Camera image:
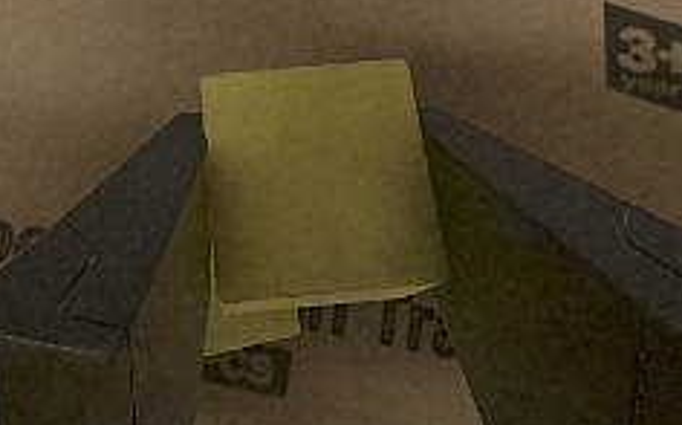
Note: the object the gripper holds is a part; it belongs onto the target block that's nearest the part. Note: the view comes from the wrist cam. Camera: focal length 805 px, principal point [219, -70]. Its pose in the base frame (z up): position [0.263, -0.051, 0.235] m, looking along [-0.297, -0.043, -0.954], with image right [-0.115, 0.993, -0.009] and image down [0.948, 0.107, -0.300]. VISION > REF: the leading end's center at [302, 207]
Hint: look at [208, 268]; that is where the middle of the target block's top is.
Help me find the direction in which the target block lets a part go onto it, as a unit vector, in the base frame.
[0.00, 0.00, -1.00]
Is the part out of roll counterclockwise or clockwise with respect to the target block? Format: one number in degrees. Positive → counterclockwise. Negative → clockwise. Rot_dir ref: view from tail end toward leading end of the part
-7.0
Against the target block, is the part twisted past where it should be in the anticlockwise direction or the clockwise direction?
clockwise
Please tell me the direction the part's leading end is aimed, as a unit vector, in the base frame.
[0.18, 0.03, -0.98]
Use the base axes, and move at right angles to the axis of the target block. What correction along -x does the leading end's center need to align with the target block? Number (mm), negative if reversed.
-11.6
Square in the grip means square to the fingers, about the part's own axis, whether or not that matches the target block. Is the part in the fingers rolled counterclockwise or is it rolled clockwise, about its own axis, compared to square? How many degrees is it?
counterclockwise, 3.2°
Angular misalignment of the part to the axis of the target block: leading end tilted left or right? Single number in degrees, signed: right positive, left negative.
0.4
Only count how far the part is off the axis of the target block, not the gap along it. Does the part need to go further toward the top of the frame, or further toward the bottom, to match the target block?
Further toward the bottom
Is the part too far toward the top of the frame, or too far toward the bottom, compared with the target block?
Too far toward the top
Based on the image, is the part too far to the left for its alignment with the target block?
No
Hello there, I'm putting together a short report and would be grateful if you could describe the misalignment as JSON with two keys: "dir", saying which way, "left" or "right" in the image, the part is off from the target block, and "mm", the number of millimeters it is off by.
{"dir": "right", "mm": 13.7}
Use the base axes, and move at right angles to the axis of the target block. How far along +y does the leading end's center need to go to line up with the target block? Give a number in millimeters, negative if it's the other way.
-12.5
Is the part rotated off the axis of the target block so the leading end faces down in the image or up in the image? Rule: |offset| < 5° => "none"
down
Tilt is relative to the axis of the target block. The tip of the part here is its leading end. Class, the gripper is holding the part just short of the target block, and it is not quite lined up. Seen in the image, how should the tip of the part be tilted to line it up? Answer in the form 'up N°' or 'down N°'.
up 10.4°
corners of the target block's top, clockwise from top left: [118, 205], [267, 172], [302, 335], [145, 372]
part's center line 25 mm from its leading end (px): [318, 172]
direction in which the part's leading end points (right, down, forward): [0.02, 0.47, 0.88]
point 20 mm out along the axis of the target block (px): [205, 283]
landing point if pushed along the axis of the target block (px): [290, 204]
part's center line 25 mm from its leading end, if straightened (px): [321, 214]
